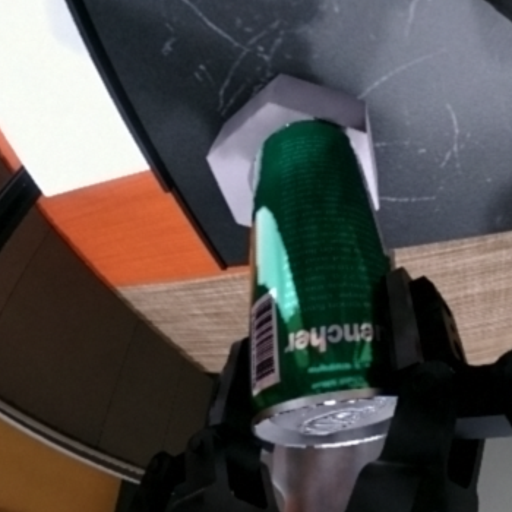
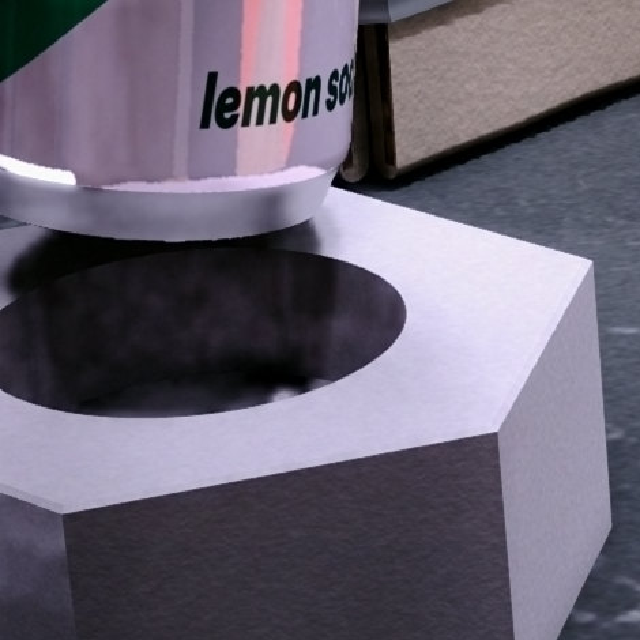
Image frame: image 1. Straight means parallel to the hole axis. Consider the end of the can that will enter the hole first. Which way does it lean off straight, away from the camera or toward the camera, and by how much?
Away from the camera, 3°
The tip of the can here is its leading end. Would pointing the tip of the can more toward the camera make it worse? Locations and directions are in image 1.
No
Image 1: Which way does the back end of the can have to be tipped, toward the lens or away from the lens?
Away from the lens
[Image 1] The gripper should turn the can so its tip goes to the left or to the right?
So the tip goes to the right.
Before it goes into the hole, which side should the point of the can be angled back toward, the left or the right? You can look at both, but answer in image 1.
It should be angled back toward the right.
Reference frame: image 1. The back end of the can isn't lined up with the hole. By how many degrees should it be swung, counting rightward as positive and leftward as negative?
-10°
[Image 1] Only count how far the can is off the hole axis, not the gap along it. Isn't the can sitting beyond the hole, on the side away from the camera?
No
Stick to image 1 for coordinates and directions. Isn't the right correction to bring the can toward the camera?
No
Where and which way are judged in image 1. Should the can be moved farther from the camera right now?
Yes
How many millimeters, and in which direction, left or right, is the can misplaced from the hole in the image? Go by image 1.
4.0 mm, right
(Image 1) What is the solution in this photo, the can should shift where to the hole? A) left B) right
A
